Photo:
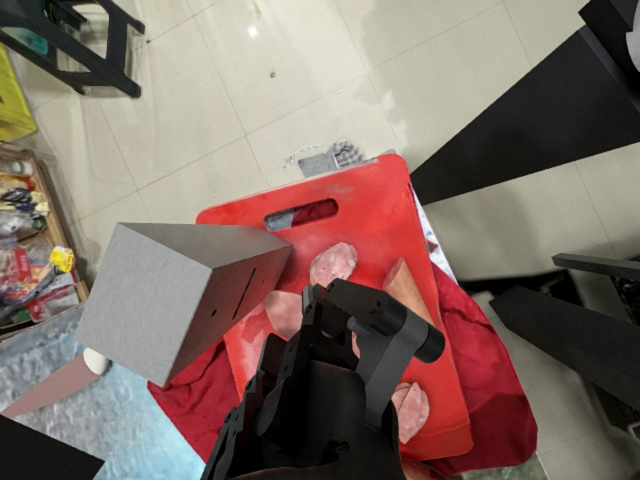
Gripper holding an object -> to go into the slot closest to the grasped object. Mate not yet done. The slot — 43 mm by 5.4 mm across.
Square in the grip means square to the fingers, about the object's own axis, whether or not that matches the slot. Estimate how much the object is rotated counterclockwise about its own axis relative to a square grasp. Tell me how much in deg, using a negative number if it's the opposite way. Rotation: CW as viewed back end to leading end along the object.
19
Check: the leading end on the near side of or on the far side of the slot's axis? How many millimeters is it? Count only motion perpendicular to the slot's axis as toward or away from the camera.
Can't tell exactly from this view: somewhere between 10.0 mm to the near side and 3.0 mm to the far side. I'd look again from closer, or from another side.
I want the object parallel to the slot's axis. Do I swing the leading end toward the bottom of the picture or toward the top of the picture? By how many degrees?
10° down
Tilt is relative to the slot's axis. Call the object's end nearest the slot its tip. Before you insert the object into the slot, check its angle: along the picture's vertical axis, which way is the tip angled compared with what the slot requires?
Up
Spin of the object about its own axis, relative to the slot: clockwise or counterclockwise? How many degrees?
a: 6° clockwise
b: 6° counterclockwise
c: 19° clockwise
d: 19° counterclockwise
d
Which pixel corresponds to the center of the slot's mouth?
(244, 293)
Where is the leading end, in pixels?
(265, 296)
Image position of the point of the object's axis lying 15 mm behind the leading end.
(282, 308)
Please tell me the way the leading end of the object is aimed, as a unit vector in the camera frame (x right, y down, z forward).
[-0.82, -0.56, 0.15]
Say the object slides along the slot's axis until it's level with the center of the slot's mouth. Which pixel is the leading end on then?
(247, 287)
